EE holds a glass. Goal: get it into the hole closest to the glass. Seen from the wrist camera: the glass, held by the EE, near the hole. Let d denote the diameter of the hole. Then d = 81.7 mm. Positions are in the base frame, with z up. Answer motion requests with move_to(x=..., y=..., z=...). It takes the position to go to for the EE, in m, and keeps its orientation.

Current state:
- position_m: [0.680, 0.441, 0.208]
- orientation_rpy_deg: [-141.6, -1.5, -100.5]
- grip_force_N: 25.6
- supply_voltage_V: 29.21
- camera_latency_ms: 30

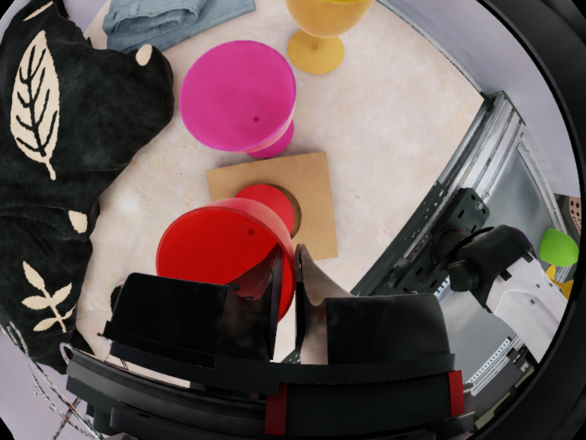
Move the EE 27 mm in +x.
move_to(x=0.707, y=0.441, z=0.208)
